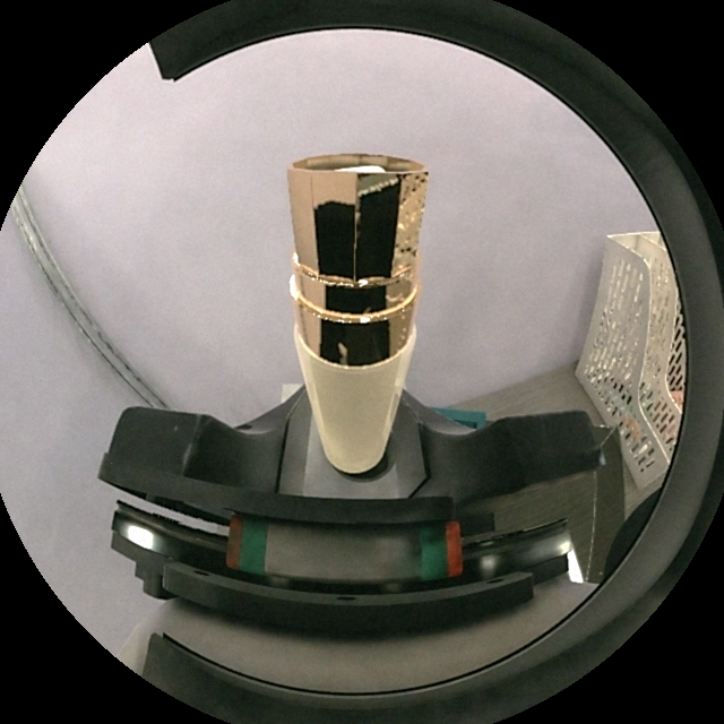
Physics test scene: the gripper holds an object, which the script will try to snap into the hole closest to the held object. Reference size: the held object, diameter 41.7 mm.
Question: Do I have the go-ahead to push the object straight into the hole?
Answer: Not yet. Shift the object 6.0 mm to the right and 3.0 mm toward the viewer. Then push it straight in.
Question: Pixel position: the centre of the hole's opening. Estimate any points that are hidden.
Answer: (362, 449)
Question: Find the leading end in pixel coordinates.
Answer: (354, 444)
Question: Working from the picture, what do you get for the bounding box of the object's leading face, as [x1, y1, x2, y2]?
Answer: [324, 417, 384, 473]
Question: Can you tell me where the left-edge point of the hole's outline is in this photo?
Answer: (331, 447)
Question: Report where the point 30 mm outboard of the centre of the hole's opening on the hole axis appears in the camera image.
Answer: (364, 432)
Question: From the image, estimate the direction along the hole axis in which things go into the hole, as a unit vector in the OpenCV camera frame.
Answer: [-0.02, 0.61, 0.79]
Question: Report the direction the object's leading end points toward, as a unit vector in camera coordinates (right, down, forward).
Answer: [-0.03, 0.62, 0.78]
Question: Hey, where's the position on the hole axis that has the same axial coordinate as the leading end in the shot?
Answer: (362, 448)
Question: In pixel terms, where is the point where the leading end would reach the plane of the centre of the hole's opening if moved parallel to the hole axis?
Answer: (354, 444)
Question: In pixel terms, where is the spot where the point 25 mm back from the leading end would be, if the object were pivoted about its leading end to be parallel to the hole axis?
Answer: (354, 430)
